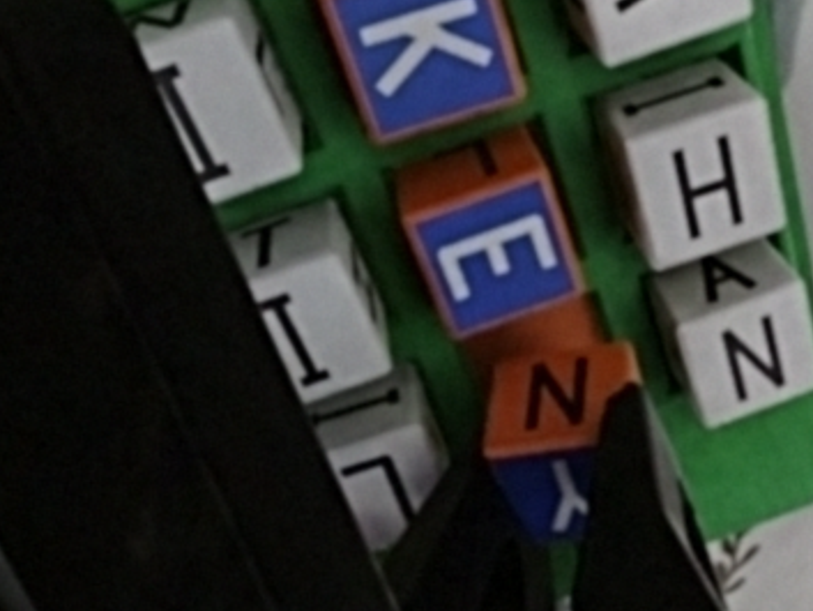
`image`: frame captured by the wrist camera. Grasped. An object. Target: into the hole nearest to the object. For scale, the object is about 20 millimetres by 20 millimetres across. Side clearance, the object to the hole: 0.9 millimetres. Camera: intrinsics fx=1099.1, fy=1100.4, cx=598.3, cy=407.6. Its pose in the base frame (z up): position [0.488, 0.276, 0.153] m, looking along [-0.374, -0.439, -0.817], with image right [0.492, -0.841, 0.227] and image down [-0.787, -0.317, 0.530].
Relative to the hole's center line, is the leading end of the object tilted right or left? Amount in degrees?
Right, 18°

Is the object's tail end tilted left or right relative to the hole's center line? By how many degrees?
Left, 18°

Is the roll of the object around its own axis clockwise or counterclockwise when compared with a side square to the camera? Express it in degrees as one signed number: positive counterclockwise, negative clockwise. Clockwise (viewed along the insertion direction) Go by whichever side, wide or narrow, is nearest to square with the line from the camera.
17

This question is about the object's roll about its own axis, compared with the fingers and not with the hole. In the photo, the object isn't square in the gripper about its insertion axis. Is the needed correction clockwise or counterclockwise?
Counterclockwise

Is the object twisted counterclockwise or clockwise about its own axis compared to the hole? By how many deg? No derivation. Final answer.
Clockwise, 2°

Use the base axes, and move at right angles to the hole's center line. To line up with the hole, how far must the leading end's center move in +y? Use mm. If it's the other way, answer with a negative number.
0.1

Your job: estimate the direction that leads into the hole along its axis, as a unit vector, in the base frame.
[0.00, 0.00, -1.00]

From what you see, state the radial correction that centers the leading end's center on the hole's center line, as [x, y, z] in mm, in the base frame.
[-4.5, 0.1, 0.0]

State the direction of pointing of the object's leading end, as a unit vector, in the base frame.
[0.28, -0.14, -0.95]

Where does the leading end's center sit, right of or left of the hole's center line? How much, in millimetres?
Right, 3.4 mm

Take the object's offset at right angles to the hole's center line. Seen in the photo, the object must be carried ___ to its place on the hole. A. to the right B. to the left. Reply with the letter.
B

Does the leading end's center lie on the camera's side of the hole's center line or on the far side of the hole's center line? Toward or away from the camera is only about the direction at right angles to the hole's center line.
Camera's side

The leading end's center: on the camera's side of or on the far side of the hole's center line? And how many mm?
Camera's side, 3.0 mm

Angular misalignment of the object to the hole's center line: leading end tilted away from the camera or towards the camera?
Towards

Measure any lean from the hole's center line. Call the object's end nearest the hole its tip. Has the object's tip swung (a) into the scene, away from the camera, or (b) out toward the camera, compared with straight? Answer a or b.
b

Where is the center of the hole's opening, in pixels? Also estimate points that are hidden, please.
(547, 377)

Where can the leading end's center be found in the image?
(578, 396)

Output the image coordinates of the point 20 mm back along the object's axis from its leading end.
(570, 495)

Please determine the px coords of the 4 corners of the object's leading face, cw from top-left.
(495, 356), (630, 335), (656, 435), (531, 452)

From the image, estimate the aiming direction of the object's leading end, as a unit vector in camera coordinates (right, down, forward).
[0.04, -0.68, 0.73]

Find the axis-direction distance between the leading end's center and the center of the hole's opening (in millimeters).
12.7 mm

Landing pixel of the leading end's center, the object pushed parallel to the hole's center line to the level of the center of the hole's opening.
(561, 355)
